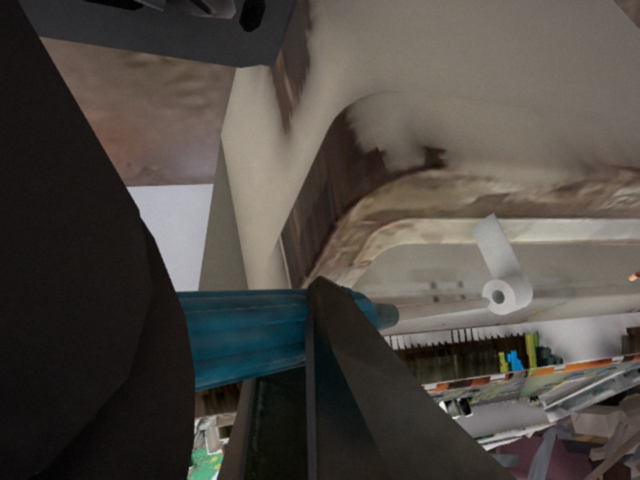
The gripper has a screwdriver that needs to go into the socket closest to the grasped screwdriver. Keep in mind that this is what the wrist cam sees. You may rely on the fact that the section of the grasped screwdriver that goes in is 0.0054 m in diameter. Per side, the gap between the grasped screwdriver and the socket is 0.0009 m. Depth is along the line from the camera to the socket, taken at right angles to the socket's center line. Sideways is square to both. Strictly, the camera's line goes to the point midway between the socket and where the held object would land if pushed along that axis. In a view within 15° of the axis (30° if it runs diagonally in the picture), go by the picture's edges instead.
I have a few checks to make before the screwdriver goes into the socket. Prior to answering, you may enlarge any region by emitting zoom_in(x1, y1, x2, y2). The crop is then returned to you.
zoom_in(440, 240, 540, 340)
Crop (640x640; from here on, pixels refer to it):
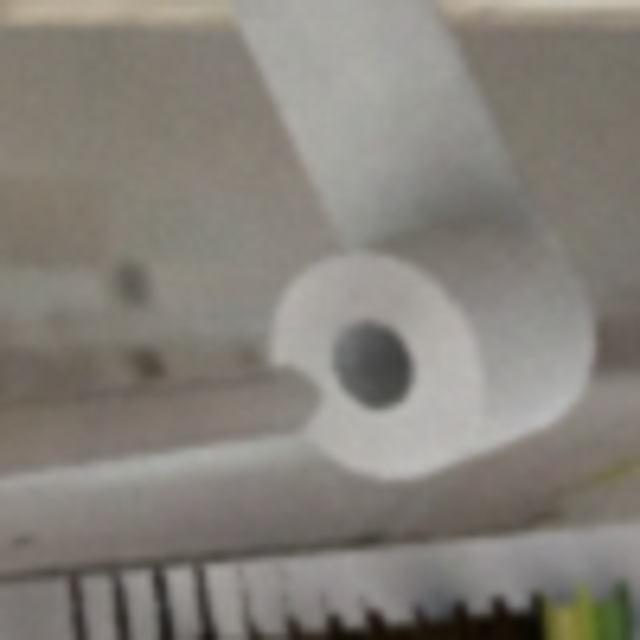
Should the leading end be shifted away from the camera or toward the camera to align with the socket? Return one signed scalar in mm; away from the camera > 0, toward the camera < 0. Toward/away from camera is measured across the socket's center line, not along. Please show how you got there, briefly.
Leading end at x=314, y=395, socket at x=372, y=364
Gap along the axis ≈ 3.2 mm
Pushed straight in, it lands at x=336, y=387
Its miss has a component of 42.1 px away from the camera
Scale that way ≈ 10.65 px/mm
Offset = 42.1 / 10.65 = 4.0 mm
Answer: -4.0
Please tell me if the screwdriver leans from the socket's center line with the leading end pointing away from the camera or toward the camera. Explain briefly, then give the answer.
Leading end at x=314, y=395
30 mm back along its center line: x=157, y=416
If it were straight, that would be at x=82, y=479
The difference has a component of 82.9 px toward the camera
At about 10.83 px/mm, that's 82.9 / 10.83 = 7.7 mm
Its back end leans asin(7.7 / 30) = 15° that way, so its leading end points away from the camera
Answer: away
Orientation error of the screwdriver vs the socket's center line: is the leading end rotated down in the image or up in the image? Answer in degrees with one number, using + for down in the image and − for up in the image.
+5
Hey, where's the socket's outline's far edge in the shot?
x=336, y=377
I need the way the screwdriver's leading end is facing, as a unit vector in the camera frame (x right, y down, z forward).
[0.64, 0.05, 0.77]
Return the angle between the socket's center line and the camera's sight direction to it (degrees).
35
